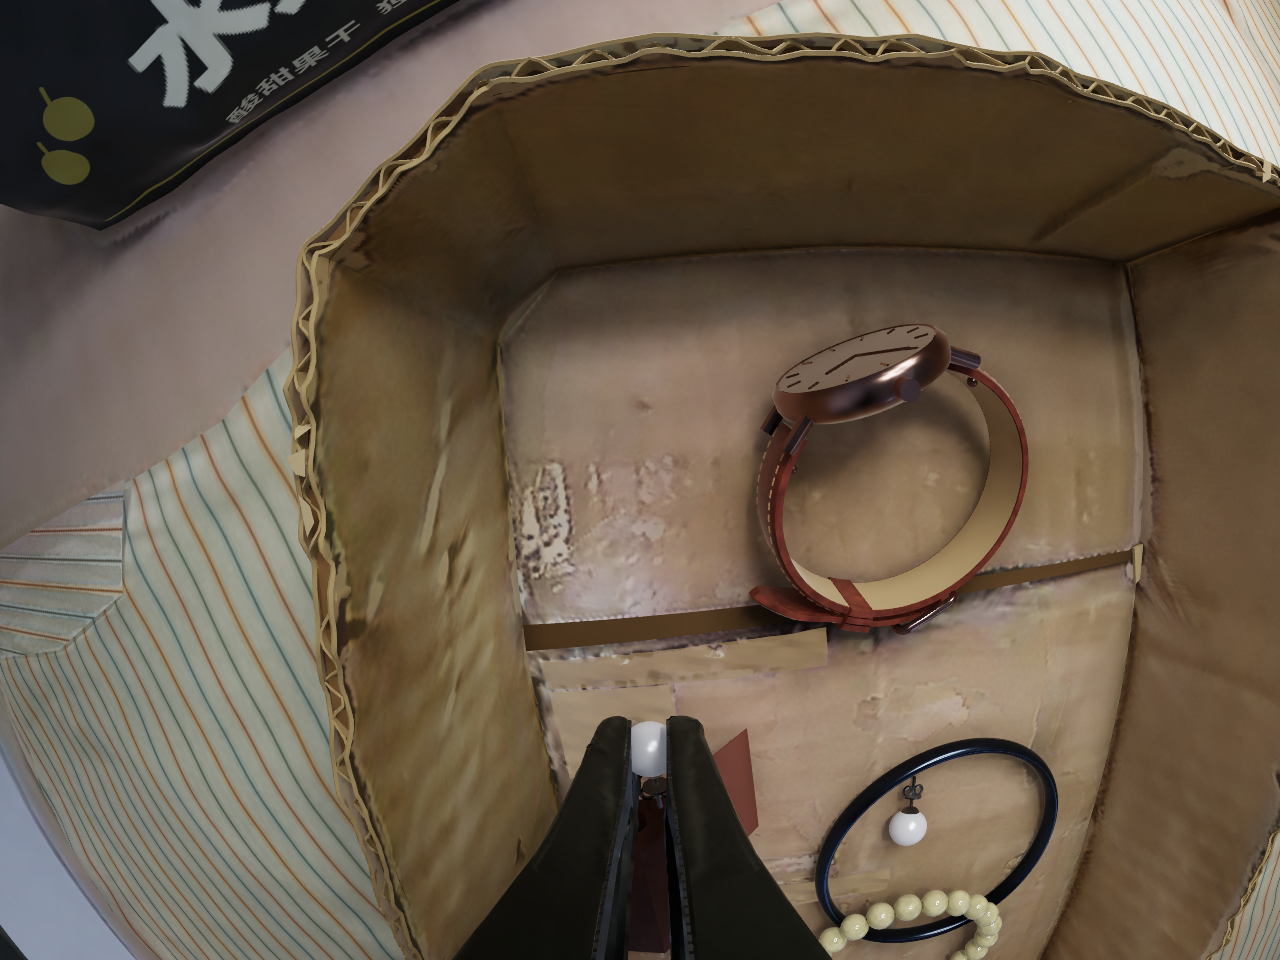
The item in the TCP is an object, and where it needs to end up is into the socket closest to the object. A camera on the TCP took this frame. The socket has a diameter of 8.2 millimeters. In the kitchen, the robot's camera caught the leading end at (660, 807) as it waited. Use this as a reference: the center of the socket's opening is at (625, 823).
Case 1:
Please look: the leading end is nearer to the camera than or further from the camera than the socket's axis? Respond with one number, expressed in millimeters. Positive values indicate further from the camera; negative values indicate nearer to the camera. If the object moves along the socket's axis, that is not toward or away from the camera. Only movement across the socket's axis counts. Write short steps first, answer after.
Leading end at (660, 807), socket at (625, 823)
Gap along the axis ≈ 3.5 mm
Pushed straight in, it lands at (663, 822)
Its miss has a component of 7.4 px nearer to the camera
Scale that way ≈ 3.21 px/mm
Offset = 7.4 / 3.21 = 2.3 mm
Final answer: -2.3
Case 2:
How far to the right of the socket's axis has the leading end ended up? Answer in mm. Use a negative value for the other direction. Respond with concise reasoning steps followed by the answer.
Leading end at (660, 807), socket at (625, 823)
Gap along the axis ≈ 3.5 mm
Pushed straight in, it lands at (663, 822)
Its miss has a component of 37.2 px to the right
Scale that way ≈ 5.59 px/mm
Offset = 37.2 / 5.59 = 6.7 mm
Final answer: 6.7
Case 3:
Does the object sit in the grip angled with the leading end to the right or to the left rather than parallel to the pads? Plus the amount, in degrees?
7° right
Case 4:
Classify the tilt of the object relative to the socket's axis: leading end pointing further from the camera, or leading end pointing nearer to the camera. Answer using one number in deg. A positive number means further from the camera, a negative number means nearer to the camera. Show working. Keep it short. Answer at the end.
Leading end at (660, 807)
10 mm back along its center line: (652, 765)
If it were straight, that would be at (651, 762)
The difference has a component of 3.0 px nearer to the camera
At about 3.05 px/mm, that's 3.0 / 3.05 = 1.0 mm
Its rear end leans asin(1.0 / 10) = 6° that way, so its leading end points further from the camera
Final answer: 6
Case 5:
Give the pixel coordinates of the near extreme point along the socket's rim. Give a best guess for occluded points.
(627, 836)
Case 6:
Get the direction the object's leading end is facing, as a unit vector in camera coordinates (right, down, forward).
[0.15, 0.97, 0.19]
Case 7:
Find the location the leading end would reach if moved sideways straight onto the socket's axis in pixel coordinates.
(621, 808)
